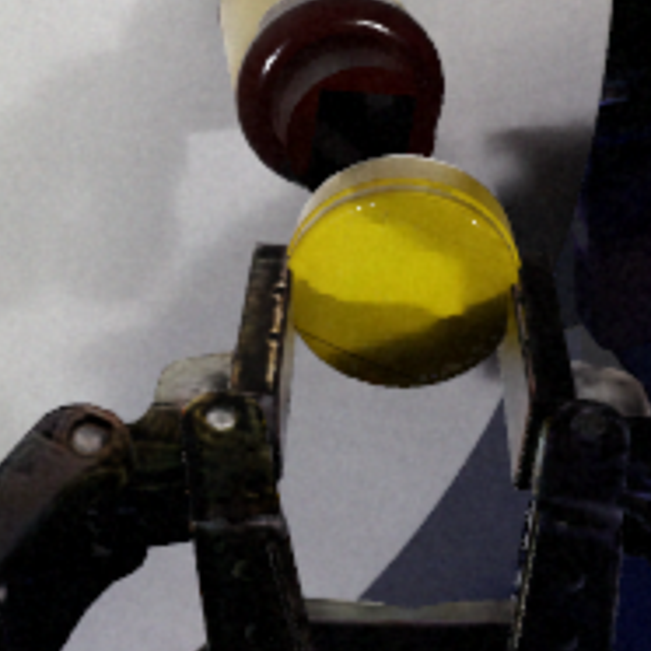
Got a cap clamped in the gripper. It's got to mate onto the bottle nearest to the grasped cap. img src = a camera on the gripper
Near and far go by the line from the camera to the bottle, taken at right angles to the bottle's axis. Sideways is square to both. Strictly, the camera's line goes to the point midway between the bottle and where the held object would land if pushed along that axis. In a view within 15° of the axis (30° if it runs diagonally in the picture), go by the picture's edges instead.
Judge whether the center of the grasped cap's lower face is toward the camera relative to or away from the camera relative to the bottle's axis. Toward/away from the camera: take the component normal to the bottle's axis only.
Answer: Away
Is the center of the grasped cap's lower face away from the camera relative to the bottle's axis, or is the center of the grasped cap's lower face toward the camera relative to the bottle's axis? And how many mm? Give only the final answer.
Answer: Away, 5.0 mm
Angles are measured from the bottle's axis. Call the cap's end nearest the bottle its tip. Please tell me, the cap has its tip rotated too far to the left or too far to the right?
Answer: Too far to the right.
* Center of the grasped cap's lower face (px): [403, 254]
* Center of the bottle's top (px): [361, 138]
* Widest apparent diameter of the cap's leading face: 221 px
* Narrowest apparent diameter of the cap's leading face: 189 px
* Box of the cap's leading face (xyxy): [293, 155, 514, 344]
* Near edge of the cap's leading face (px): [361, 161]
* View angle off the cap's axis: 30°
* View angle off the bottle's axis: 26°
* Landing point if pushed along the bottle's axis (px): [360, 161]
